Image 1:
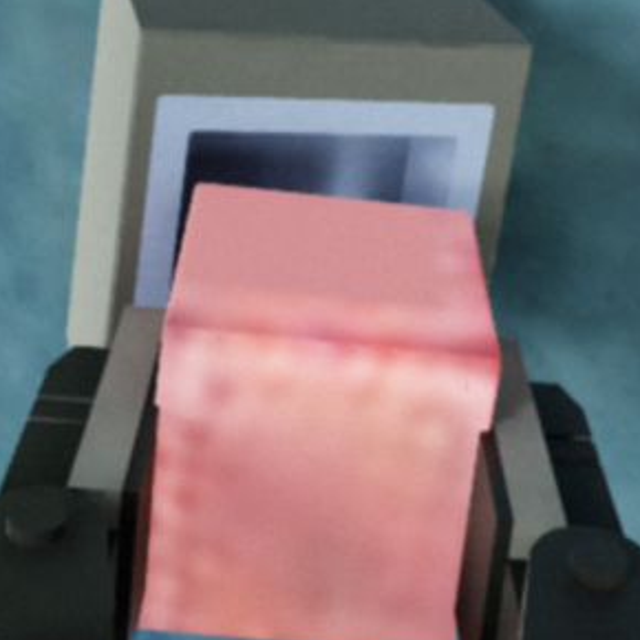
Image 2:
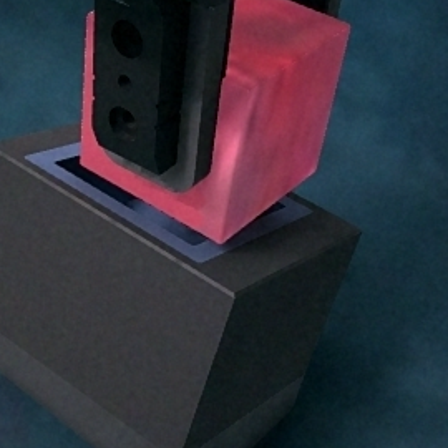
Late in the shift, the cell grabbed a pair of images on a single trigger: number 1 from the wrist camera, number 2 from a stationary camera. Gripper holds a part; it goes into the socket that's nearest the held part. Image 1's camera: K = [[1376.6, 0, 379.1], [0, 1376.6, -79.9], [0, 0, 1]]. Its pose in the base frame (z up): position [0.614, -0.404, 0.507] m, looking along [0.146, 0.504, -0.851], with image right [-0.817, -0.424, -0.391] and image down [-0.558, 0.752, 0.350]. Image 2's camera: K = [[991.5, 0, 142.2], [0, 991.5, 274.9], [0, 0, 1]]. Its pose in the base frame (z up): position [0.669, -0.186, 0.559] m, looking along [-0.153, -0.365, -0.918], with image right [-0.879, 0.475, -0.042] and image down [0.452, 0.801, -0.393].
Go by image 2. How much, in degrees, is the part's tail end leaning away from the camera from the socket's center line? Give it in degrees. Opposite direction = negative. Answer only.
-13

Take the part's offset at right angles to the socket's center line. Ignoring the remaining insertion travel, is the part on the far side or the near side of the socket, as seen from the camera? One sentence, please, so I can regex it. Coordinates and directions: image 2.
It is on the near side.

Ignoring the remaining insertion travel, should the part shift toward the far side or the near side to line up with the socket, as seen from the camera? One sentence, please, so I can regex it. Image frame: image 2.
It should shift toward the far side.

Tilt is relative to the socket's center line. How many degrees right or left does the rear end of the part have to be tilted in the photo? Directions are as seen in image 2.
7° right.

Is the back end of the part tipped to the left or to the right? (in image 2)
left

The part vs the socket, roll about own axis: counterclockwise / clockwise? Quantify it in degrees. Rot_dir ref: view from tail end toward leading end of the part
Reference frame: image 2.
Counterclockwise, 1°

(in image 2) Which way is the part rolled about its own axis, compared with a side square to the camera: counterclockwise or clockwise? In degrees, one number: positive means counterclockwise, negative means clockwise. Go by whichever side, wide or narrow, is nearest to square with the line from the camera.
-32
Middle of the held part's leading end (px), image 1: (317, 325)
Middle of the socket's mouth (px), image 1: (308, 265)
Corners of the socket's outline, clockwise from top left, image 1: (189, 130), (459, 136), (415, 387), (156, 396)
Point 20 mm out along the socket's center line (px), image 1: (347, 351)
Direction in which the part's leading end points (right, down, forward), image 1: [-0.03, -0.25, 0.97]
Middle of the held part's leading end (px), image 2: (199, 168)
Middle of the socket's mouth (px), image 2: (172, 184)
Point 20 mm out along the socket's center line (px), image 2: (197, 98)
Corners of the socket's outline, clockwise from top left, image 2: (52, 162), (155, 134), (287, 206), (193, 246)
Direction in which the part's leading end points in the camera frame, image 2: [-0.08, 0.74, 0.66]
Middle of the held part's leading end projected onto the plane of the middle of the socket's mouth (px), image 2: (191, 194)
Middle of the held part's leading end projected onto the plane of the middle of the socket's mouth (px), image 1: (305, 299)

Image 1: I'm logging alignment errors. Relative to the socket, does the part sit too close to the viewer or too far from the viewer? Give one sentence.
It sits too far from the viewer.

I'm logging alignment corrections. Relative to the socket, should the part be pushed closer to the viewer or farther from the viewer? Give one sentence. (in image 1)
It should be pushed closer to the viewer.
